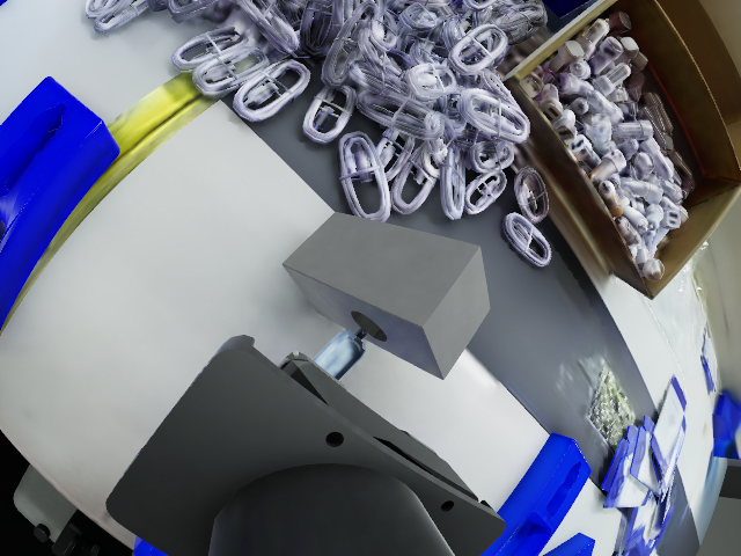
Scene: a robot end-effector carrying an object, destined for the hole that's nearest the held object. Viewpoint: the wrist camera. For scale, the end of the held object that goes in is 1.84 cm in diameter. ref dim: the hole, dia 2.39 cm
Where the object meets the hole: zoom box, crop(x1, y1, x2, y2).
crop(300, 290, 420, 410)
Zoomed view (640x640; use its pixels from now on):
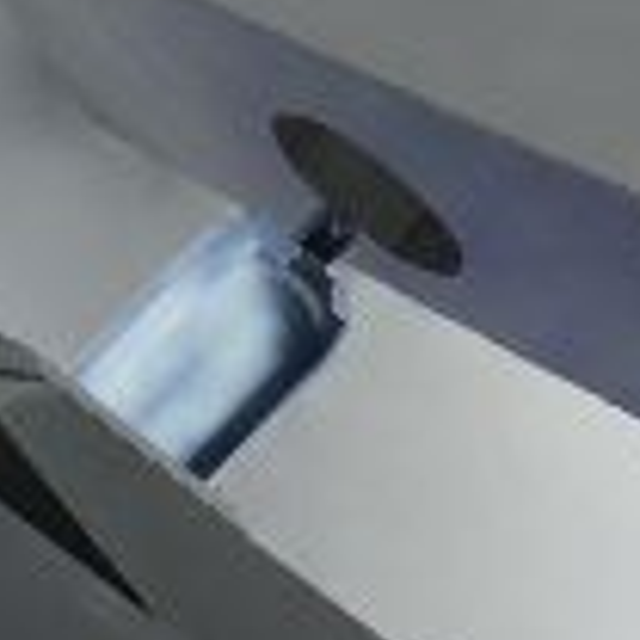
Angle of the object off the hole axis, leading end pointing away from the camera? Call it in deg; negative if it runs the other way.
-13
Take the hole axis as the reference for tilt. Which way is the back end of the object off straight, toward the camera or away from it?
Away from the camera, by 13°.
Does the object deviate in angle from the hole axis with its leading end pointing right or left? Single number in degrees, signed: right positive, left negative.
4
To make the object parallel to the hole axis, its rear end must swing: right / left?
Right
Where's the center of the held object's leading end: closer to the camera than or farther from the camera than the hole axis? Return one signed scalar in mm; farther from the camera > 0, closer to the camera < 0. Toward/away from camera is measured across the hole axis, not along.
1.8
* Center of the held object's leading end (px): (349,211)
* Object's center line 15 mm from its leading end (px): (245,320)
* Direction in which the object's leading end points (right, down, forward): [0.69, -0.71, 0.15]
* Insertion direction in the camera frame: [0.61, -0.69, 0.38]
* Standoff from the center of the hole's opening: 1.9 mm
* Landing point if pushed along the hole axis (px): (360,197)
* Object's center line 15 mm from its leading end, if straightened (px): (254,324)
